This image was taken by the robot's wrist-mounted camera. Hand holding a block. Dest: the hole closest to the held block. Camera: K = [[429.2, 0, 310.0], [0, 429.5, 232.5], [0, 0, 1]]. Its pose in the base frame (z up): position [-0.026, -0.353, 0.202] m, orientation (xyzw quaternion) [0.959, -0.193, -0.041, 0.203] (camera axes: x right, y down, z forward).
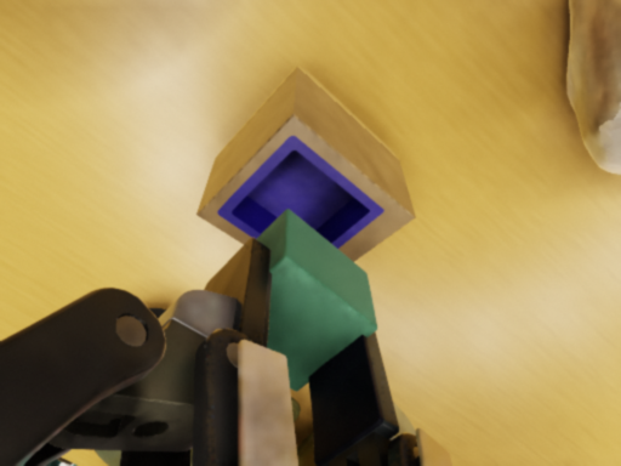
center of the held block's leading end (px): (293, 274)
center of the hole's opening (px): (300, 212)
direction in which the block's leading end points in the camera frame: [-0.05, -0.50, 0.86]
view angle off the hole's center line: 38 degrees
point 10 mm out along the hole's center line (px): (300, 230)
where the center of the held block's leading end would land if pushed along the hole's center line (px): (296, 219)
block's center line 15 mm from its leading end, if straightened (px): (291, 312)

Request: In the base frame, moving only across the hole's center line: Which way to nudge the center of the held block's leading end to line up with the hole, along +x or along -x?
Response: +x

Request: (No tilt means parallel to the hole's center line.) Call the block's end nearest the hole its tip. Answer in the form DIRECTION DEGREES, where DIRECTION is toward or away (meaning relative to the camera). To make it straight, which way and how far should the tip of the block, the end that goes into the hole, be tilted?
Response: toward 11

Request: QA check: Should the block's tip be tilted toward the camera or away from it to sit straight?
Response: The tip should be tilted 11° toward the camera.

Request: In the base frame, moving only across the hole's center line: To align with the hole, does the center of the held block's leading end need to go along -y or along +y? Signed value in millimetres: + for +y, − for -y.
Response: 2.1

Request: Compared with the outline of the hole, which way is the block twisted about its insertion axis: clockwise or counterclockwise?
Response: It's twisted clockwise.

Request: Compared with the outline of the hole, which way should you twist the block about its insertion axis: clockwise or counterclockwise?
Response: Twist it counterclockwise.

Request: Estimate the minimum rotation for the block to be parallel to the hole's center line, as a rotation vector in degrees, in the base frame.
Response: [8, -7, -1]

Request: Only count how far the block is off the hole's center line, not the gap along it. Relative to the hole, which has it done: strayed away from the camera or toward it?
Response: away

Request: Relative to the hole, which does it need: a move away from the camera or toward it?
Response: toward
